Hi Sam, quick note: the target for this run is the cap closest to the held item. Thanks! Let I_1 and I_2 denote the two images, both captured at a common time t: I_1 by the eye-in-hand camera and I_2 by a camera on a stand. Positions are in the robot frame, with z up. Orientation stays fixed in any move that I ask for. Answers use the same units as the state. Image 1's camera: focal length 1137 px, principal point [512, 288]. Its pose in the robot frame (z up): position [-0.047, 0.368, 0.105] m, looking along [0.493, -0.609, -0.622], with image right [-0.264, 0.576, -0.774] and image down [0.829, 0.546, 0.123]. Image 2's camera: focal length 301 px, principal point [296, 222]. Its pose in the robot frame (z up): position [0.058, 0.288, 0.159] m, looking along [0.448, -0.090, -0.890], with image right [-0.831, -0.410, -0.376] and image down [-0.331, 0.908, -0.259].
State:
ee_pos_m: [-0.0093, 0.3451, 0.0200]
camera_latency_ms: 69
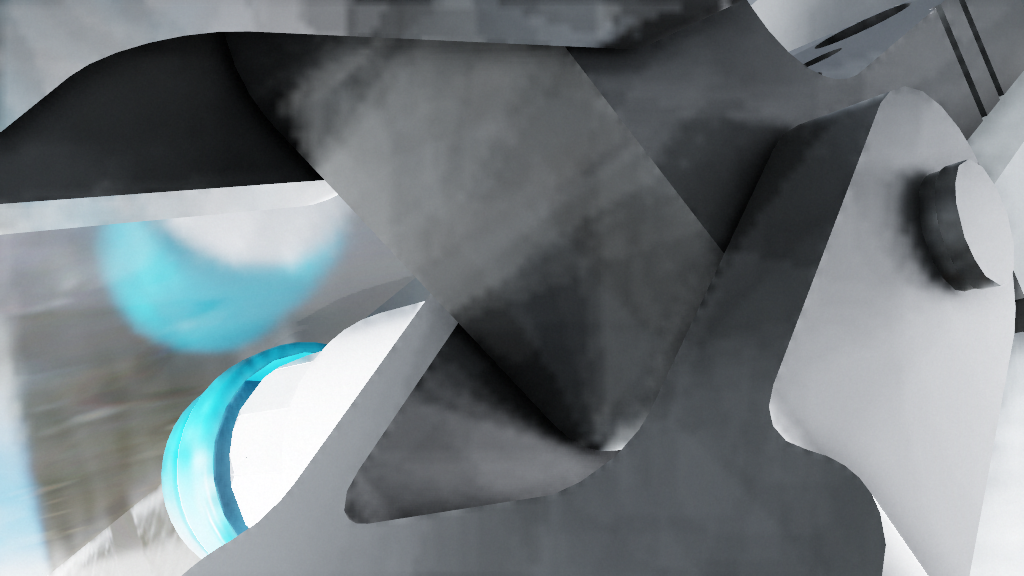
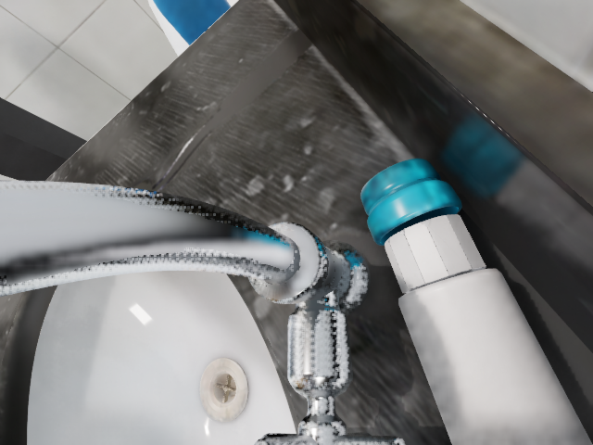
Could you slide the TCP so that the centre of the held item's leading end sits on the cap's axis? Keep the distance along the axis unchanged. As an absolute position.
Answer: [-0.0091, 0.3453, 0.0203]
